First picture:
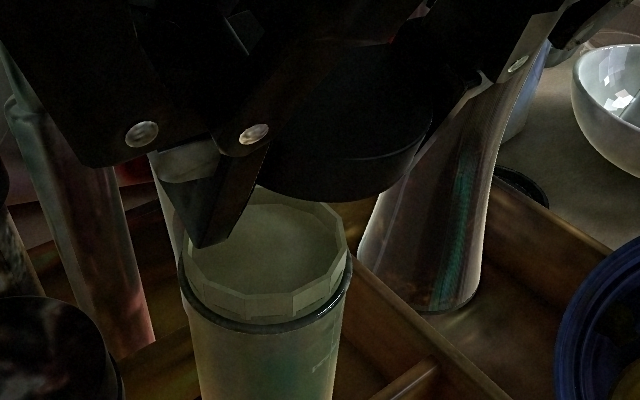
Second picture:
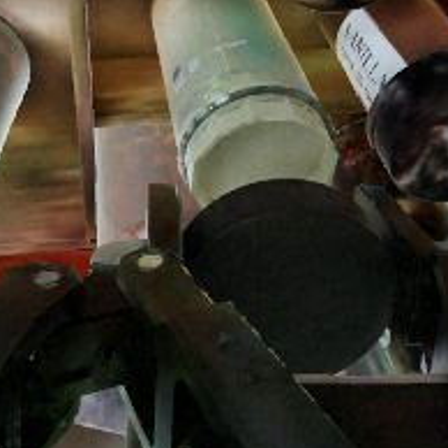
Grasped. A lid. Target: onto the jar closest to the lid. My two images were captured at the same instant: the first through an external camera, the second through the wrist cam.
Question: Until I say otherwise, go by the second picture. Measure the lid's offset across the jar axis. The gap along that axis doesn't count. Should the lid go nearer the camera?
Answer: No
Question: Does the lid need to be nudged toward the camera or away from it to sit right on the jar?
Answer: Away from it
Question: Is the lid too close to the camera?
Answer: Yes.
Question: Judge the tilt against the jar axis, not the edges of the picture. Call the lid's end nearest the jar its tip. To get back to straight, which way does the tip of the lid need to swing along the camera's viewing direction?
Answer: Toward the camera
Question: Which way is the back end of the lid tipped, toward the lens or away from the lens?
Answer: Toward the lens
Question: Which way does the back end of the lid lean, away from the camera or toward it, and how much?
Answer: Toward the camera, 14 degrees.
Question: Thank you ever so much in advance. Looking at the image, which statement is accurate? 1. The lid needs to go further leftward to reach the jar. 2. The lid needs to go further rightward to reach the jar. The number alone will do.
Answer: 2
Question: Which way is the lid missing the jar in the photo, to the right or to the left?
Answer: It's missing it to the left.
